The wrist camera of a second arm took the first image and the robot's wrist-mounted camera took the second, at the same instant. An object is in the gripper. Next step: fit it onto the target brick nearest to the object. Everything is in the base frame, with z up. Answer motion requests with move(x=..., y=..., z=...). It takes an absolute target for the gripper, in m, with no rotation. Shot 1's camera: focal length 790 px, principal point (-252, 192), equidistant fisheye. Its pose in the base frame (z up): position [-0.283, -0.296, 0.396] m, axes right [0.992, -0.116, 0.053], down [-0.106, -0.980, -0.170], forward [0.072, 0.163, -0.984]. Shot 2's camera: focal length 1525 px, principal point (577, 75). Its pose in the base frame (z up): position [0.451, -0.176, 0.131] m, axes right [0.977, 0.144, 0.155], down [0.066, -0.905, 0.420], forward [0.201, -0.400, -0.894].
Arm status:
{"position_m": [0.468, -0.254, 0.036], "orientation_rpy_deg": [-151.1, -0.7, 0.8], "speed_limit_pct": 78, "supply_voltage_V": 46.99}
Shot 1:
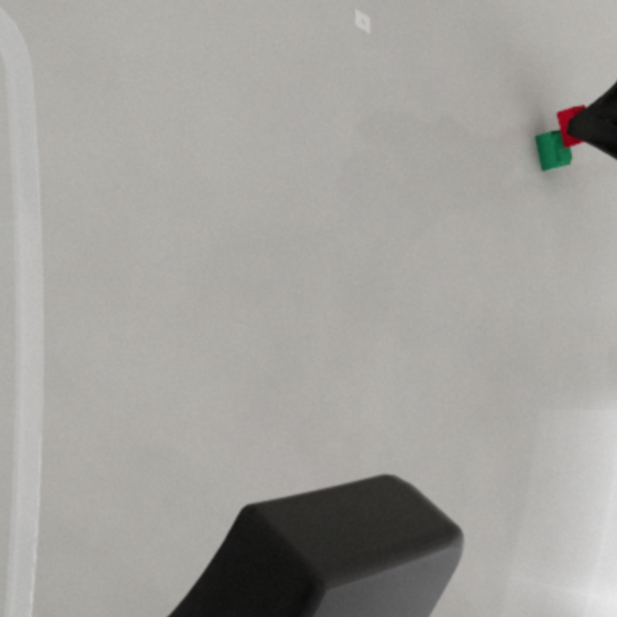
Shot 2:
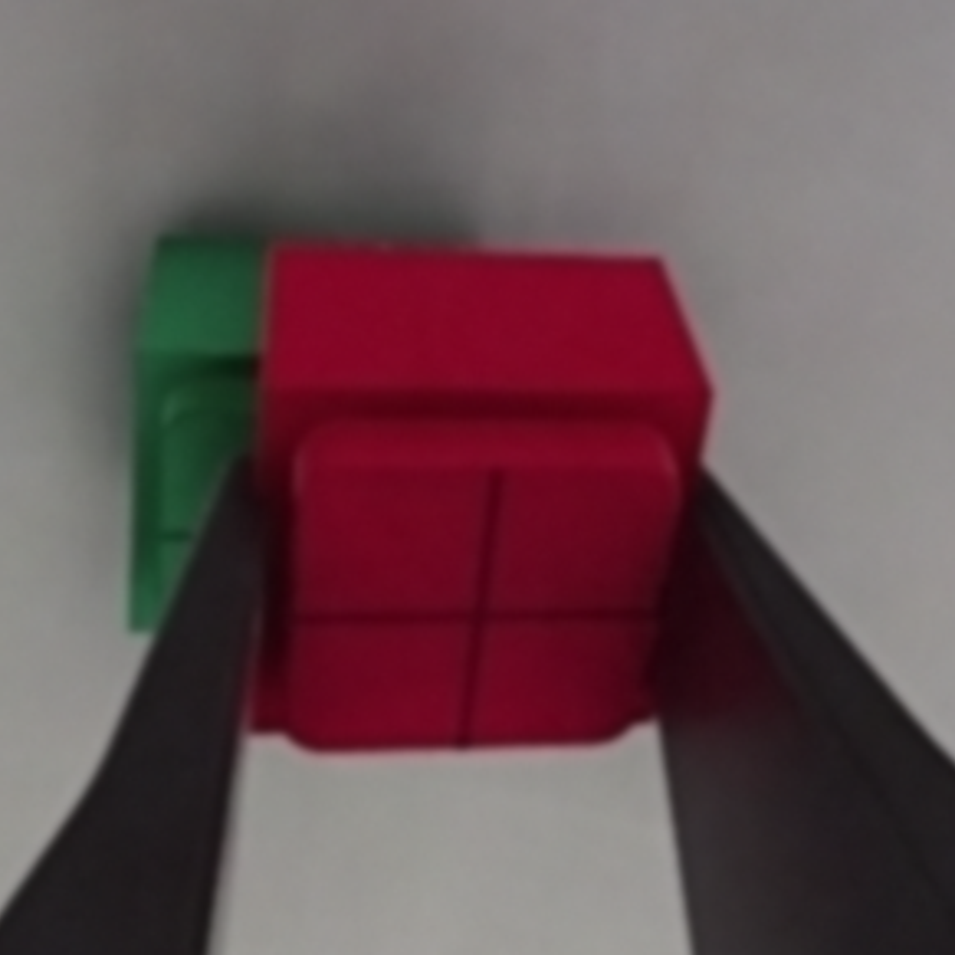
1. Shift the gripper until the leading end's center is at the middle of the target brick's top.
move(x=0.457, y=-0.269, z=0.034)

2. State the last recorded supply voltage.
46.99 V

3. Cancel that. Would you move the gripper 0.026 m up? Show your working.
Now at [0.468, -0.254, 0.036]
Move by [0.000, 0.000, 0.026]
x: 0.468 + 0.000 = 0.468
y: -0.254 + 0.000 = -0.254
z: 0.036 + 0.026 = 0.062
So: move(x=0.468, y=-0.254, z=0.062)
